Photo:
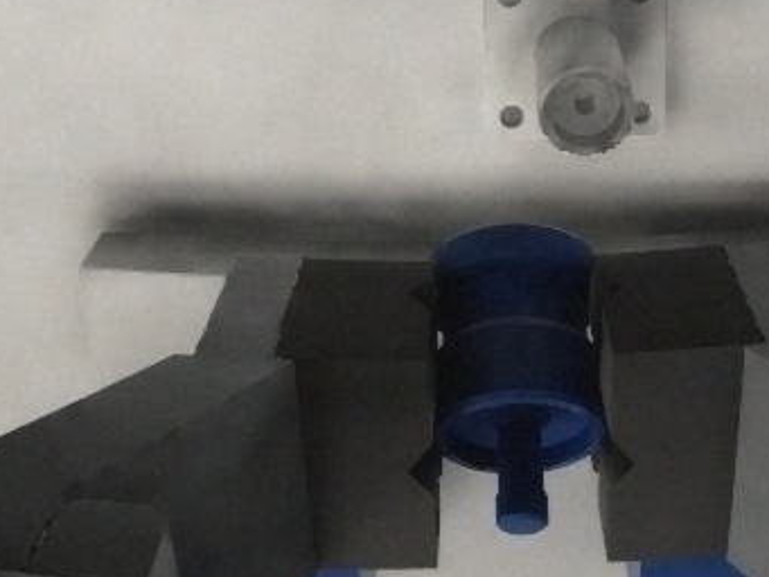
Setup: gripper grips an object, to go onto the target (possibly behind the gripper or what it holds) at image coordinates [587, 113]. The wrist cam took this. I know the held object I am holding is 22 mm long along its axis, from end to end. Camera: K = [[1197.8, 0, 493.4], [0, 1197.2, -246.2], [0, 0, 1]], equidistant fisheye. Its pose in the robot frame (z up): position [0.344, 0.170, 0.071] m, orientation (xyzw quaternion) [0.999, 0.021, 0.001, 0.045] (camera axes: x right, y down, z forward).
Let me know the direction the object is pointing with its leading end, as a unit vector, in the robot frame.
[-0.04, 0.41, -0.91]
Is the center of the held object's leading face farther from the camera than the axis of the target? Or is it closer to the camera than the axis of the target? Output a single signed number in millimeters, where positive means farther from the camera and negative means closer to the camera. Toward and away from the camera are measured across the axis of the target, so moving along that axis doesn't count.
7.6
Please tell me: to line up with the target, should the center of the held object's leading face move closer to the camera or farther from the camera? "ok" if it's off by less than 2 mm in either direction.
closer
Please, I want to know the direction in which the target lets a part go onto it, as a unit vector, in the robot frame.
[0.00, 0.00, -1.00]
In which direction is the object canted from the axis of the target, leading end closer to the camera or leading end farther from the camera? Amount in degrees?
closer, 24°
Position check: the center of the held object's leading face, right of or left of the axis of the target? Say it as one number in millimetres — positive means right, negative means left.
-7.2
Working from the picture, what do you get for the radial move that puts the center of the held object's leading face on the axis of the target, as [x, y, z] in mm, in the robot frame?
[6.0, 8.5, 0.0]
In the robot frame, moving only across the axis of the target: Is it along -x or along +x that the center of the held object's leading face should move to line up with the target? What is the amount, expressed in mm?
+x, 6.0 mm
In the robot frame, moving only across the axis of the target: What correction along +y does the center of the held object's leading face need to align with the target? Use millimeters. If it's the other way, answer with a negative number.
8.5
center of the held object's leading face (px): (512, 272)
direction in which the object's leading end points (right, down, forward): [-0.02, -0.49, 0.87]
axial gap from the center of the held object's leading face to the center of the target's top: 12.3 mm
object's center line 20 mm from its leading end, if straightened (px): (516, 427)
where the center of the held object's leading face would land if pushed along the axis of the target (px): (510, 202)
